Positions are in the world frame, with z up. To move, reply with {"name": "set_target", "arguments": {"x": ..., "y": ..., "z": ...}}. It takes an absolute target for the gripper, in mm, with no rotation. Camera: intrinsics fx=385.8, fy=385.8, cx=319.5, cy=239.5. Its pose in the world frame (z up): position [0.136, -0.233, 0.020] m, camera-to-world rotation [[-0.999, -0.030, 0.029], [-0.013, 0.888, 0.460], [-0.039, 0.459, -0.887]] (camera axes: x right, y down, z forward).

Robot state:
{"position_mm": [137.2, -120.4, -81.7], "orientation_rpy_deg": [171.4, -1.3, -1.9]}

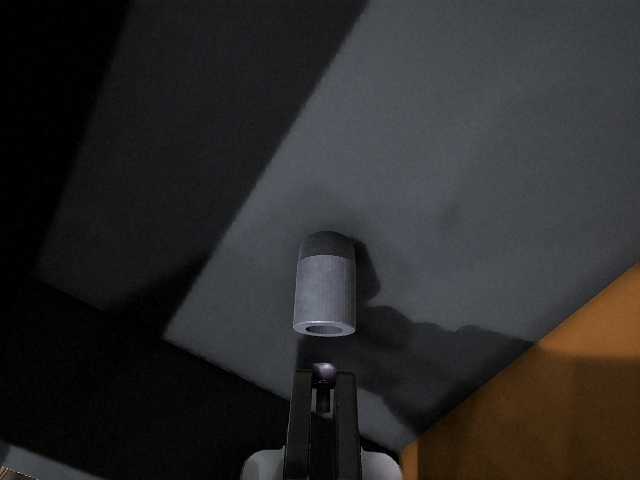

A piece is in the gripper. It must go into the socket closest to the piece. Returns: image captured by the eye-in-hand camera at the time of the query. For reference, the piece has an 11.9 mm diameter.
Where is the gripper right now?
[137.2, -120.4, -81.7]
